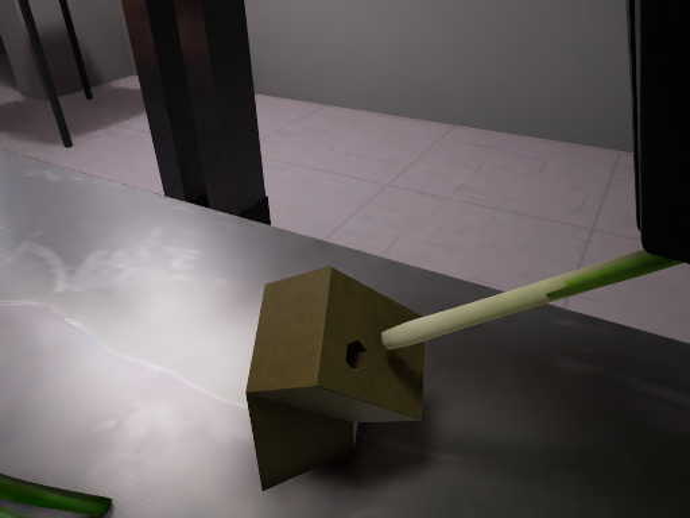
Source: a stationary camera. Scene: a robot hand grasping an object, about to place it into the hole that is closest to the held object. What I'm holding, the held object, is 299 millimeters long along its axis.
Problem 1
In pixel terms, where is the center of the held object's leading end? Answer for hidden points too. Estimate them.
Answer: [383, 341]
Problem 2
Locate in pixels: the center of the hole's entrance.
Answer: [356, 356]
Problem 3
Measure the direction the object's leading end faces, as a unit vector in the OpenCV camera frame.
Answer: [-0.79, 0.33, 0.52]
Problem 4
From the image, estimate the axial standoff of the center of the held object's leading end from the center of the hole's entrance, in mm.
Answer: 3 mm
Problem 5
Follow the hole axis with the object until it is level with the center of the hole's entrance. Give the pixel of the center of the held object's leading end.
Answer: [375, 342]
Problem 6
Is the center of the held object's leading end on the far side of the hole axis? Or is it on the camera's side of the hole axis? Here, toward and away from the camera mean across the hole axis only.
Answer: far side
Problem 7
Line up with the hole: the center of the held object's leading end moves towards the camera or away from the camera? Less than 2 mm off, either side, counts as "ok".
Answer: towards
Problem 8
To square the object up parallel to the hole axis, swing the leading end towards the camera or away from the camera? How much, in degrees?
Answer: away, 7 deg
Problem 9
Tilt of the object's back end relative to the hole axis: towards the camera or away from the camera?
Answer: away
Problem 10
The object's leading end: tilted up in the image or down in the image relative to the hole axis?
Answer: down
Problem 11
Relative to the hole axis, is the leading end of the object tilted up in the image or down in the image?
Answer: down
